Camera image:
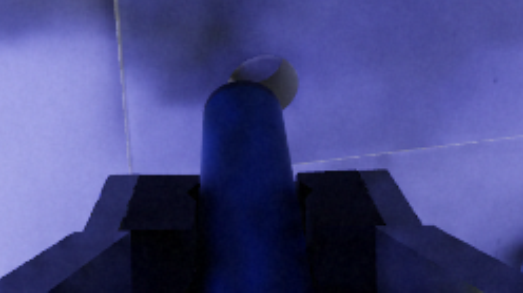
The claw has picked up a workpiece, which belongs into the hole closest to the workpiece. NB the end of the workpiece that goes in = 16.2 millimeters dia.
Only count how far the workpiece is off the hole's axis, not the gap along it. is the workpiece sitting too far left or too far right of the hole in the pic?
too far left
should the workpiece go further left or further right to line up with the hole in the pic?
further right
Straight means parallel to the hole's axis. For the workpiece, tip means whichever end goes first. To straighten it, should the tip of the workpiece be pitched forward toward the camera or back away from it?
The tip should be pitched forward toward the camera.
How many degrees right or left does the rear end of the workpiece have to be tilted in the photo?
8° right.
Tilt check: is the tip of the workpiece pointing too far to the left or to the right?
right
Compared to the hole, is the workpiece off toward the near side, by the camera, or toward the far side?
Toward the near side, 5.1 mm.
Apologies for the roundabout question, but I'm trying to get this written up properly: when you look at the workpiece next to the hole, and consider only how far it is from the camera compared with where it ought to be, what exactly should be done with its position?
Move it farther from the camera
